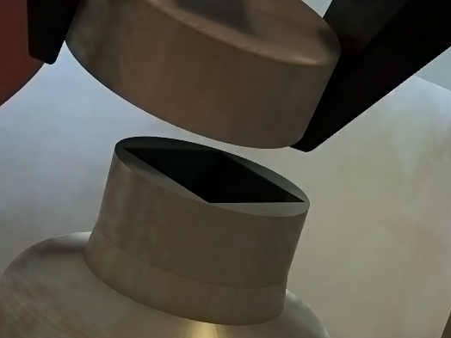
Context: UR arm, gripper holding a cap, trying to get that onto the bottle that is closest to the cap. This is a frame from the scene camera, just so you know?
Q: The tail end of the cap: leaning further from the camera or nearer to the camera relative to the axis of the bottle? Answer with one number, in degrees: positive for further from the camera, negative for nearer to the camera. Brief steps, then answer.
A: Lower end at (188, 78)
10 mm back along its center line: (212, 19)
If it were straight, that would be at (205, 14)
The difference has a component of 1.6 px nearer to the camera
At about 1.08 px/mm, that's 1.6 / 1.08 = 1.5 mm
Its tail end leans asin(1.5 / 10) = 9° that way, so its lower end points further from the camera
Answer: -9
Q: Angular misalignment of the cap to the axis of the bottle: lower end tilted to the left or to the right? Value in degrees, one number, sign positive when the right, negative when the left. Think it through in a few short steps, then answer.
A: Lower end at (188, 78)
10 mm back along its center line: (212, 19)
If it were straight, that would be at (205, 14)
The difference has a component of 8.0 px to the right
At about 6.75 px/mm, that's 8.0 / 6.75 = 1.2 mm
Its tail end leans asin(1.2 / 10) = 7° that way, so its lower end points to the left
Answer: -7
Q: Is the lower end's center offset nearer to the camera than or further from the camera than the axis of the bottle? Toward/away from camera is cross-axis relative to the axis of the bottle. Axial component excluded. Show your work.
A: Lower end at (188, 78), bottle at (214, 174)
Gap along the axis ≈ 11.6 mm
Pushed straight on, it lands at (170, 148)
Its miss has a component of 12.6 px further from the camera
Scale that way ≈ 1.73 px/mm
Offset = 12.6 / 1.73 = 7.3 mm
Answer: Further
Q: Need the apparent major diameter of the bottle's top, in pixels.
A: 204 px
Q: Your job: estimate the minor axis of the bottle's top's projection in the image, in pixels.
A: 56 px
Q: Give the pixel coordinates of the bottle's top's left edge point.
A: (114, 144)
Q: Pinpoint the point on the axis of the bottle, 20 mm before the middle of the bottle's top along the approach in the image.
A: (249, 48)
